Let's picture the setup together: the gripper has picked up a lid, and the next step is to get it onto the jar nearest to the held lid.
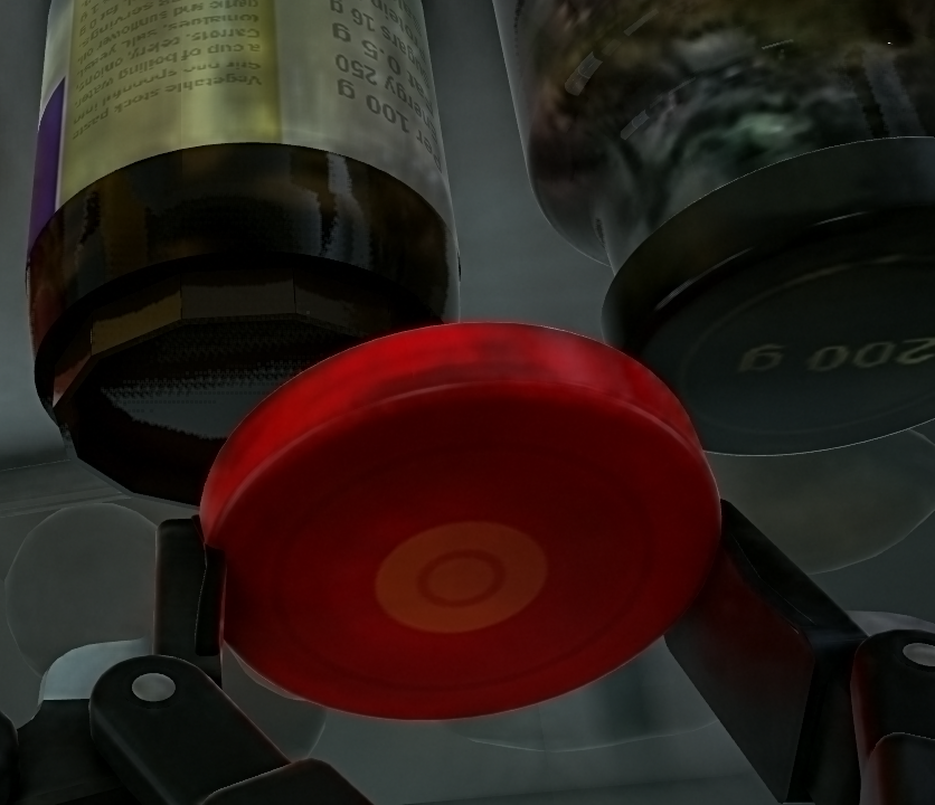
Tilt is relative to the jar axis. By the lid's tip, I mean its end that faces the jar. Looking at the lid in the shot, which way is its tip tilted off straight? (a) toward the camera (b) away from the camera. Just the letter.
b

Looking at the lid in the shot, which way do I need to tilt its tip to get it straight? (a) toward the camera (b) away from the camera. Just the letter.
a

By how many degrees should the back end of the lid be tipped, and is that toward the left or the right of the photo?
2°, toward the left.

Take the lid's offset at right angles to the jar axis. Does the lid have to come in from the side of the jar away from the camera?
No

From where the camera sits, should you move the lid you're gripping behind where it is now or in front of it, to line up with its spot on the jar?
Behind

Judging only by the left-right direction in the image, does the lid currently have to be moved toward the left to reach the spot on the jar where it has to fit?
Yes

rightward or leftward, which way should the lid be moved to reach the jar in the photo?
leftward

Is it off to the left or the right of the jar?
right
